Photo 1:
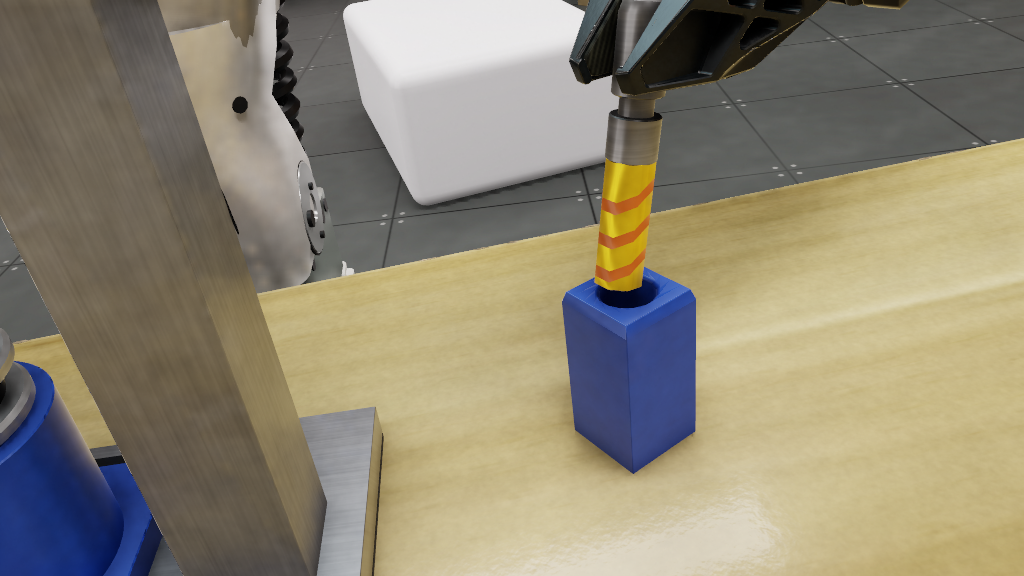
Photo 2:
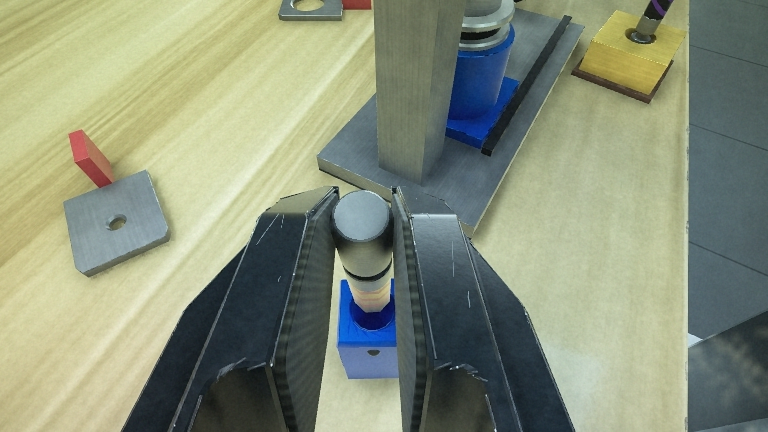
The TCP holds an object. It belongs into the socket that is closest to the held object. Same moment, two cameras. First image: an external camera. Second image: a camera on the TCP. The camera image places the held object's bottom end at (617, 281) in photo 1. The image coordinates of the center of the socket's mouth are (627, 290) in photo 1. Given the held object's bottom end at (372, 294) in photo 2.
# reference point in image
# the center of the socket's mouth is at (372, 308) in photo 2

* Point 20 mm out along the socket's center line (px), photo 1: (623, 219)
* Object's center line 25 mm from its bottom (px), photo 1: (628, 183)
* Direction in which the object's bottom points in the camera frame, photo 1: [-0.04, 0.90, 0.42]
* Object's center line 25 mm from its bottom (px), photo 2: (369, 275)
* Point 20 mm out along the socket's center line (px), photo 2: (370, 282)
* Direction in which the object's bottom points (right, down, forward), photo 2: [0.00, 0.40, 0.92]
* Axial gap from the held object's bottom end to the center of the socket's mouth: 4.1 mm
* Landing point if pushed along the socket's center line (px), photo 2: (372, 299)
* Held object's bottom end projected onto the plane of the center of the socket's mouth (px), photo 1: (618, 295)
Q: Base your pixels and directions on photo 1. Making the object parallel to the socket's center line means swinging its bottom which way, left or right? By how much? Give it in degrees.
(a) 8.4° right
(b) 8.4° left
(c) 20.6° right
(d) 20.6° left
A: a
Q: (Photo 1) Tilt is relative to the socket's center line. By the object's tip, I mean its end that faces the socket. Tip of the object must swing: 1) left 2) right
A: 2
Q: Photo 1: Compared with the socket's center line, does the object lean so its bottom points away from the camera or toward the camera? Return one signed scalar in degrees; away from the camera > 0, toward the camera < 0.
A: -7.8
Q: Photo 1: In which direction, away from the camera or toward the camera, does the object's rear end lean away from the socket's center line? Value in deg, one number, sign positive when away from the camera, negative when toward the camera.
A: 7.8
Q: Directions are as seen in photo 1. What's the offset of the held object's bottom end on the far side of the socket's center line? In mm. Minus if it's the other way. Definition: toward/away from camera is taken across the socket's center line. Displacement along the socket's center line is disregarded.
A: -2.1
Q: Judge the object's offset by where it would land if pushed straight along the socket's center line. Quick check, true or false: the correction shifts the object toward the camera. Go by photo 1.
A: False
